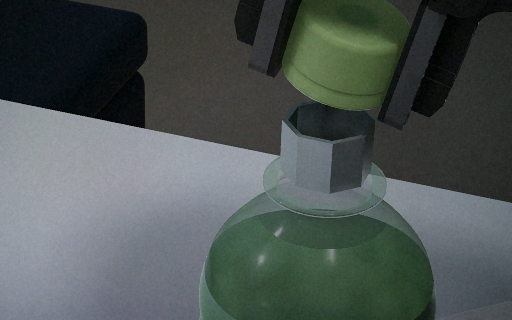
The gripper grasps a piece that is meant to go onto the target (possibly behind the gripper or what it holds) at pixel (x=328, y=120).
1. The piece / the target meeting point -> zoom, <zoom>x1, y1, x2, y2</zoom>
<zoom>220, 0, 420, 200</zoom>
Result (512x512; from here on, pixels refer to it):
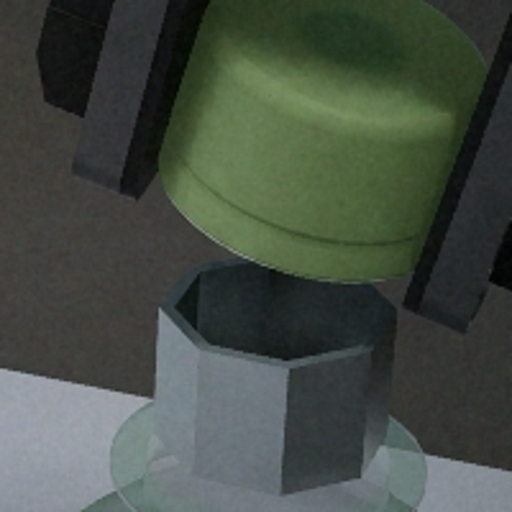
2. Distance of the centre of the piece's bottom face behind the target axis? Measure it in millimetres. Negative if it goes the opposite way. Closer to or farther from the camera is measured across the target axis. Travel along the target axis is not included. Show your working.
Lower end at (301, 193), target at (278, 308)
Gap along the axis ≈ 13.4 mm
Pushed straight on, it lands at (293, 312)
Its miss has a component of 3.1 px toward the viewer
Scale that way ≈ 4.87 px/mm
Offset = 3.1 / 4.87 = 0.6 mm
So: -0.6
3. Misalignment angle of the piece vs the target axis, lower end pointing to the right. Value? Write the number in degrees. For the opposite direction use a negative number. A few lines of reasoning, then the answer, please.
Lower end at (301, 193)
10 mm back along its center line: (328, 109)
If it were straight, that would be at (307, 101)
The difference has a component of 21.7 px to the right
At about 10.34 px/mm, that's 21.7 / 10.34 = 2.1 mm
Its top leans asin(2.1 / 10) = 12° that way, so its lower end points to the left
So: -12
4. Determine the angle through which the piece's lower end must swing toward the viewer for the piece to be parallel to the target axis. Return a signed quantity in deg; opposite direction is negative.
5
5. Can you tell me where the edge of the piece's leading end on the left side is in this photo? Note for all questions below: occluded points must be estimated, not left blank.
(158, 157)
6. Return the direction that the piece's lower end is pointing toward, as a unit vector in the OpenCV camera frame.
[-0.23, 0.77, 0.59]
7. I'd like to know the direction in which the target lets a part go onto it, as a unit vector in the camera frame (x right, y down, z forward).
[-0.03, 0.86, 0.51]
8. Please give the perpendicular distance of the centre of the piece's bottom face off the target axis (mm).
1.6 mm
